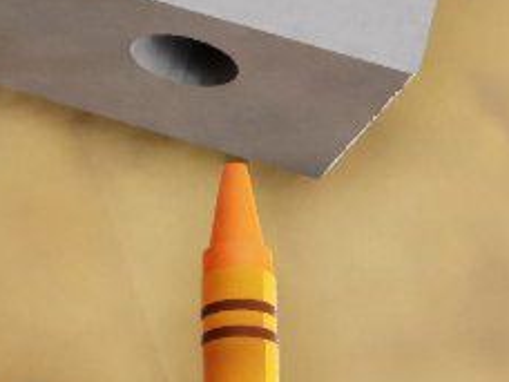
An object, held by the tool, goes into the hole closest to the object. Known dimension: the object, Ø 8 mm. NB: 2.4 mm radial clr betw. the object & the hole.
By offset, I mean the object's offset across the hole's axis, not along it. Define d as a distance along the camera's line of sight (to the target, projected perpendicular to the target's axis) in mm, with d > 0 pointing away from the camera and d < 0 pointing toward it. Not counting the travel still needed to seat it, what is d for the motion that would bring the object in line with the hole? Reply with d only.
1.3

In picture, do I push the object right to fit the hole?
No

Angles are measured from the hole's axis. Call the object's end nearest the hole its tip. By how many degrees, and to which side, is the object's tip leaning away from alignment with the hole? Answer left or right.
14.7 degrees, left

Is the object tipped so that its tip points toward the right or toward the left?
Its tip points toward the left.

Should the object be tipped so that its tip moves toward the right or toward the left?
Its tip should move toward the right.

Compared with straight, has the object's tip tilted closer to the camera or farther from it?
Farther from the camera.
